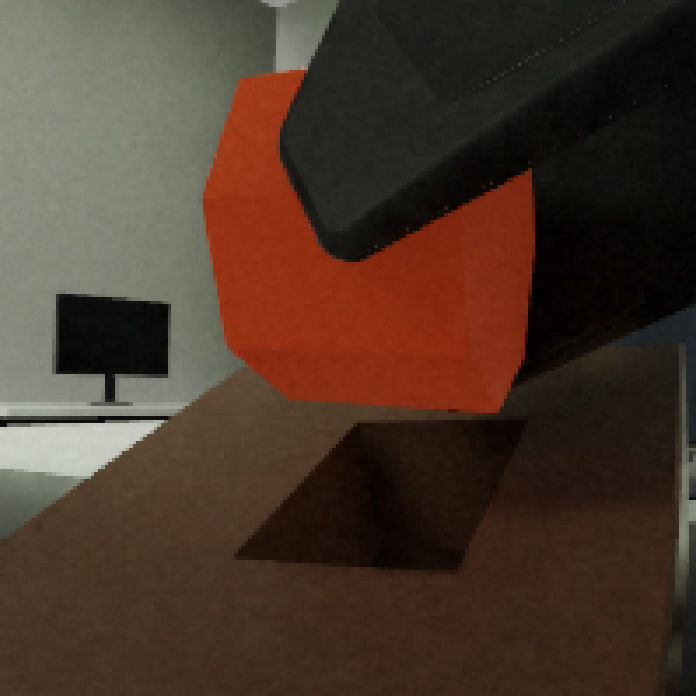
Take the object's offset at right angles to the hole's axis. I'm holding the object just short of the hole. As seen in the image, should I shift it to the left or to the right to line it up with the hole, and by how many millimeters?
To the left, 3.0 mm

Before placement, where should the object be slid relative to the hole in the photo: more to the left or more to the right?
It should be slid more to the left.

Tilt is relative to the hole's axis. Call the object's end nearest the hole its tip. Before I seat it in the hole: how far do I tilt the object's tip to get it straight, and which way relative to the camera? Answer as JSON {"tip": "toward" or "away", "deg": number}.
{"tip": "toward", "deg": 5}

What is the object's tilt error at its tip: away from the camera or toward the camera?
The tip is off by 5° away from the camera.

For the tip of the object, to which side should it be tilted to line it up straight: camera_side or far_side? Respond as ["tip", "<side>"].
["tip", "camera_side"]

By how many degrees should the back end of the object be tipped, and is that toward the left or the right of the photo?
4°, toward the left.

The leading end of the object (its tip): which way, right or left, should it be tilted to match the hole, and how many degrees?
Right, 4°

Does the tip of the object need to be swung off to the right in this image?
Yes.
